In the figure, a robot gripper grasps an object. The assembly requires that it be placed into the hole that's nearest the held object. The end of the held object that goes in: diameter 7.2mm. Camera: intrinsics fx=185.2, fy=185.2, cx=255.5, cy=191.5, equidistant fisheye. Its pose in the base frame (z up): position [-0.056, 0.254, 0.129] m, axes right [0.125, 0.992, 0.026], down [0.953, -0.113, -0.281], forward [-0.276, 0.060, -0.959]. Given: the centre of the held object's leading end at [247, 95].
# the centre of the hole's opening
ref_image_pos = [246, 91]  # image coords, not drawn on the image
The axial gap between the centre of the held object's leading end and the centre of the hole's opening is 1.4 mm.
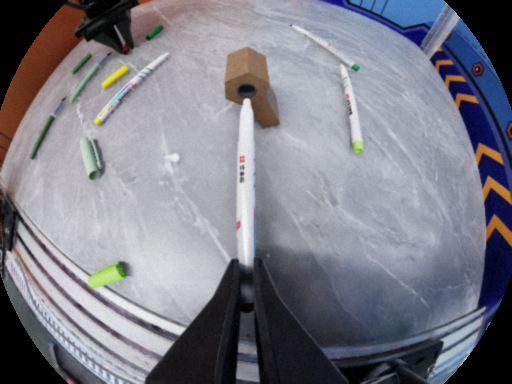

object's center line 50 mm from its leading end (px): [245, 170]
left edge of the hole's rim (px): [237, 91]
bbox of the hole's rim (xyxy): [237, 84, 255, 97]
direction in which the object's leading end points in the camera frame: [0.00, -1.00, 0.10]
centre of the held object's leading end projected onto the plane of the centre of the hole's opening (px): [247, 94]
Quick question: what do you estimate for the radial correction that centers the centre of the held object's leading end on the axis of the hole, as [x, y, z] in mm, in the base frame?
[0.0, -0.3, 2.8]
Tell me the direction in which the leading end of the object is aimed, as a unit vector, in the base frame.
[-0.98, 0.12, 0.19]
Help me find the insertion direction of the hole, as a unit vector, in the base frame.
[-1.00, 0.08, 0.00]
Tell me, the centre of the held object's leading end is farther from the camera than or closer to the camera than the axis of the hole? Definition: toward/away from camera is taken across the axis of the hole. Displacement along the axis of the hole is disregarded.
farther
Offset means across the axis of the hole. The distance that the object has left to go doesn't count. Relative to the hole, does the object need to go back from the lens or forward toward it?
Forward toward the lens, 2.8 mm.
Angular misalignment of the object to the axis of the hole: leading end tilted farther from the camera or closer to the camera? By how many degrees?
closer, 11°
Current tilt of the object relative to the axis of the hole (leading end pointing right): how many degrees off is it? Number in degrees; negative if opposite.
2
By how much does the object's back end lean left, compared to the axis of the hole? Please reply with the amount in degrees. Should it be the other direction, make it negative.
2
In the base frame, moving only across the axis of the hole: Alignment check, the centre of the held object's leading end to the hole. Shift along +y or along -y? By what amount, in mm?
-y, 0.3 mm
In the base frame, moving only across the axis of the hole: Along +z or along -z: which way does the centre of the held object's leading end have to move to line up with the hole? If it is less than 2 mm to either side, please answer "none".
+z
